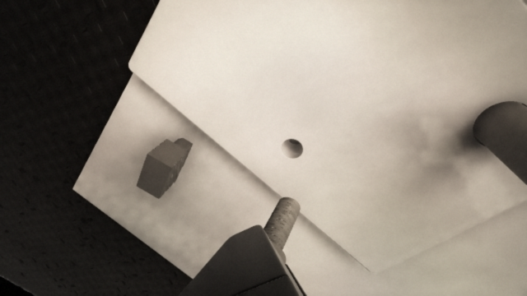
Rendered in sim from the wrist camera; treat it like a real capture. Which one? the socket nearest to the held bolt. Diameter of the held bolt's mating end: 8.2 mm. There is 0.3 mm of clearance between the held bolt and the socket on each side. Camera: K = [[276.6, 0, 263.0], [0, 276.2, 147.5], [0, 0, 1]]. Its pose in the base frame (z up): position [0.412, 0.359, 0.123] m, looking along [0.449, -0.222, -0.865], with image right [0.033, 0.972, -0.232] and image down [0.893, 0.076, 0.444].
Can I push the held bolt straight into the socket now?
Not yet. Swing the held bolt's rear end 9.5° right and 9.2° closer to the camera, pivoting on its leading end. Move the held bolt 5 mm left and 9 mm closer to the camera. Then slide it straight in.

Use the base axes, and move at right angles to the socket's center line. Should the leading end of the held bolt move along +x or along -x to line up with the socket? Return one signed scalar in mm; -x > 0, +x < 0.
10

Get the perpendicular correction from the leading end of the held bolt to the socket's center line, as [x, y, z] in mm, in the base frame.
[-9.6, -3.0, 0.0]

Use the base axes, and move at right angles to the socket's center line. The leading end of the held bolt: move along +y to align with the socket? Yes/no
no
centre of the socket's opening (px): (291, 149)
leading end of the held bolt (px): (289, 205)
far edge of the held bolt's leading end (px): (287, 213)
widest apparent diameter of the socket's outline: 22 px
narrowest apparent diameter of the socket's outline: 19 px
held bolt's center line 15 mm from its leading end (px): (273, 238)
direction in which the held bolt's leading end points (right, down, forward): [0.41, -0.52, 0.75]
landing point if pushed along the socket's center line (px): (298, 169)
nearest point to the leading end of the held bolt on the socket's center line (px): (281, 182)
